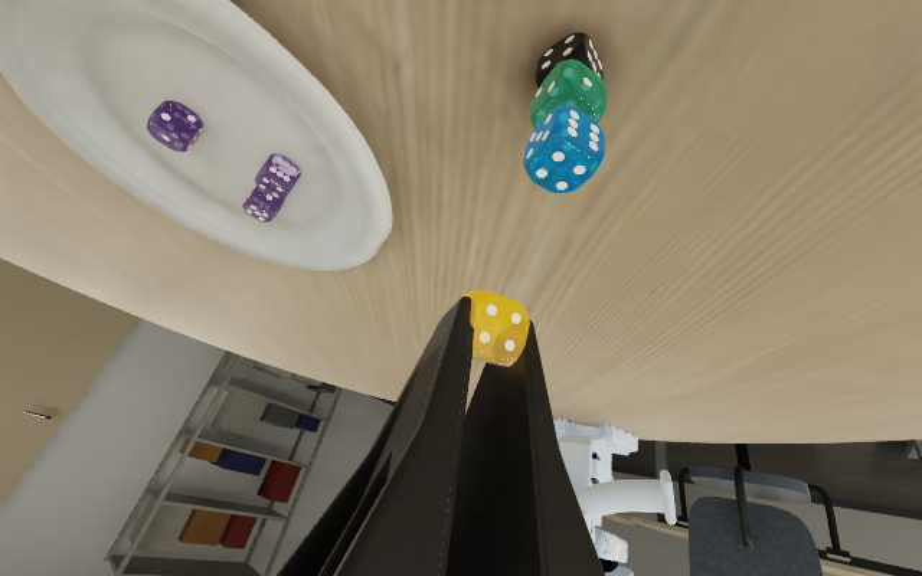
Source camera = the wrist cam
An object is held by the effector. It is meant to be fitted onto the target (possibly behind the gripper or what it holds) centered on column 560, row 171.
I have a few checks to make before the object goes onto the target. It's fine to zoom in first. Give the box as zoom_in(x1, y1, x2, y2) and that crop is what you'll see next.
zoom_in(360, 20, 750, 410)
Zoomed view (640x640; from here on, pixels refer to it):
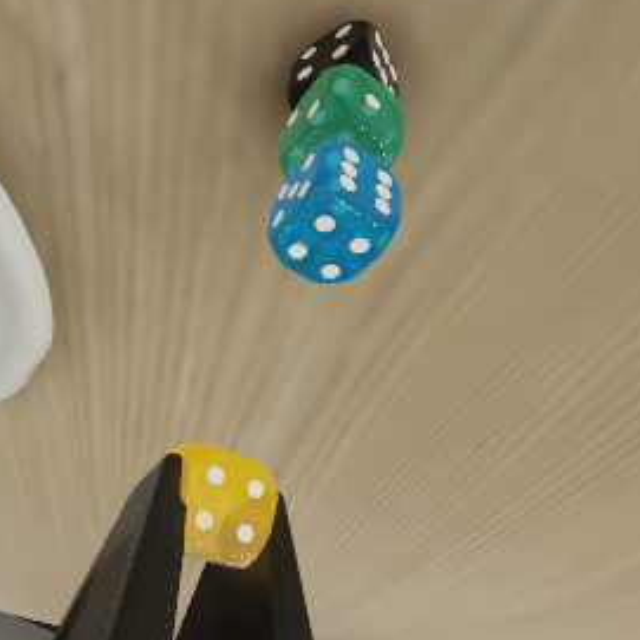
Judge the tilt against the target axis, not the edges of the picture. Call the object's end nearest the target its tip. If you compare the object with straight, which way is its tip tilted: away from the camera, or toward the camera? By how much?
Toward the camera, 15 degrees
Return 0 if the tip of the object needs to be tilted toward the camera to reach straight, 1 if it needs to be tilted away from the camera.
1
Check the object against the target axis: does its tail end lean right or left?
Left
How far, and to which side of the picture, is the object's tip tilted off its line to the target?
3° to the right
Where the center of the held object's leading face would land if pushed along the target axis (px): x=251, y=313
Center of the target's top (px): x=327, y=248
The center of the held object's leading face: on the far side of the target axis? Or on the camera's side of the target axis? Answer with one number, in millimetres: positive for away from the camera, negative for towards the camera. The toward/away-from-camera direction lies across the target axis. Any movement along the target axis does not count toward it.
+15
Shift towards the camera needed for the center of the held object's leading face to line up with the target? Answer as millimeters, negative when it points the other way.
+15
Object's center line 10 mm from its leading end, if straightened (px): x=206, y=522
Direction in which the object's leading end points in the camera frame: [0.26, -0.94, 0.23]
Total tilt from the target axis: 15°
